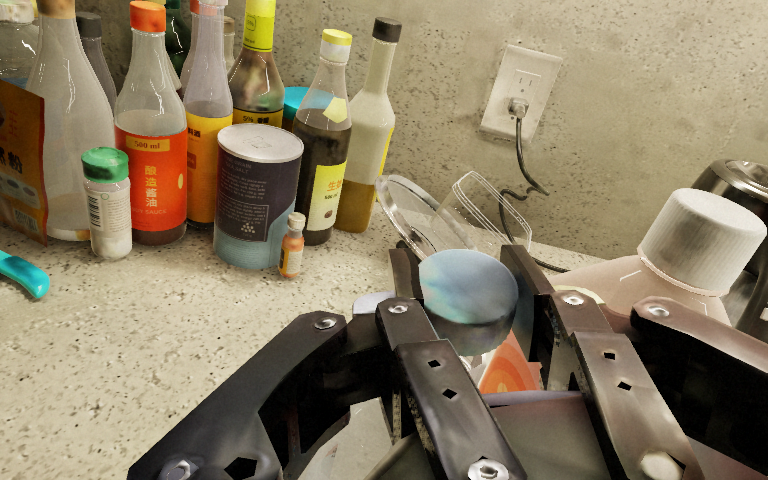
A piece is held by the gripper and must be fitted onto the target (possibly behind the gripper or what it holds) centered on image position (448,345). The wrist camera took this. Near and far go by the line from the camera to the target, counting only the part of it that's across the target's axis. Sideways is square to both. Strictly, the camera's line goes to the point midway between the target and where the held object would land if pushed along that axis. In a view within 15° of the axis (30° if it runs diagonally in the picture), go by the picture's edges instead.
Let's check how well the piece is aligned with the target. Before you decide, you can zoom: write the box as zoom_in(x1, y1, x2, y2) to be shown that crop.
zoom_in(380, 260, 530, 410)
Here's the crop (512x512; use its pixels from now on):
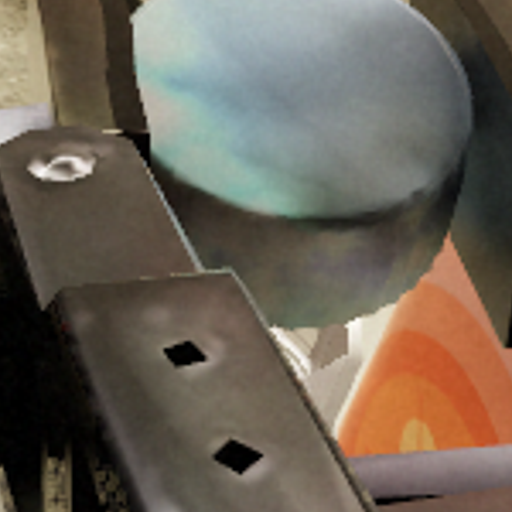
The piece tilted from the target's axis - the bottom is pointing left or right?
Right
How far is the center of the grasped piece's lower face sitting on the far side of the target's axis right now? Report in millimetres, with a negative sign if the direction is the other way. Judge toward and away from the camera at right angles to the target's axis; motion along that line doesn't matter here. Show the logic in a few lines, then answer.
Bottom at [272, 186], target at [234, 292]
Gap along the axis ≈ 13.4 mm
Pushed straight on, it lands at [231, 288]
Its miss has a component of 2.3 px to the far side
Scale that way ≈ 6.82 px/mm
Offset = 2.3 / 6.82 = 0.3 mm
Final answer: 0.3
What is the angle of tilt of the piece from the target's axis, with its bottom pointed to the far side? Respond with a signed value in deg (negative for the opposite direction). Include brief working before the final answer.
Bottom at [272, 186]
10 mm back along its center line: [284, 113]
If it were straight, that would be at [304, 103]
The difference has a component of 14.1 px to the near side
At about 6.36 px/mm, that's 14.1 / 6.36 = 2.2 mm
Its tail end leans asin(2.2 / 10) = 13° that way, so its bottom points to the far side
Final answer: 13
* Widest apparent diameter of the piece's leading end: 355 px
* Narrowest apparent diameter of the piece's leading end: 268 px
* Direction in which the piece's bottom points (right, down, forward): [-0.01, 0.74, 0.67]
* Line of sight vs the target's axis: 49°
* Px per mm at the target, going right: 10.6
